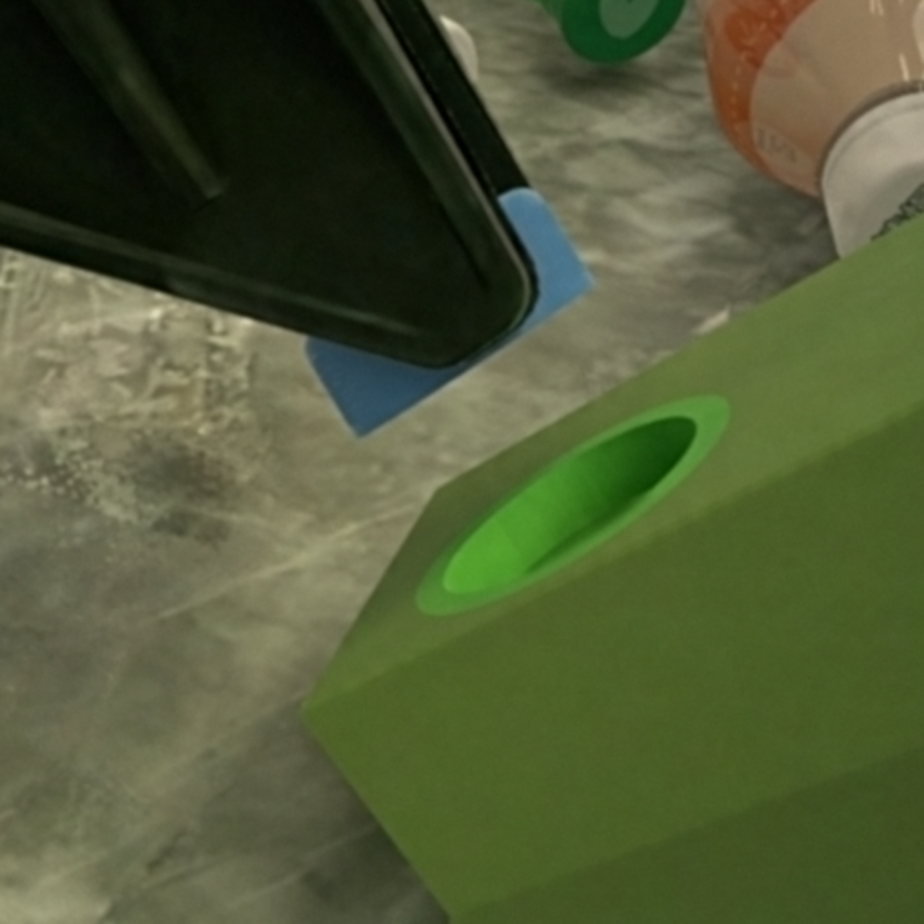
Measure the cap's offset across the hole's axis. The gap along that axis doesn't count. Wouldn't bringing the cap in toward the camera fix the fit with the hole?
Yes

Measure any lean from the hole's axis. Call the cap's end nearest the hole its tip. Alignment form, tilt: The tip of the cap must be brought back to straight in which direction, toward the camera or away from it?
The tip must be brought back 7° away from the camera.

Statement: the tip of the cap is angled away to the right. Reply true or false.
false

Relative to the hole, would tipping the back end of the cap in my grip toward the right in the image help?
No
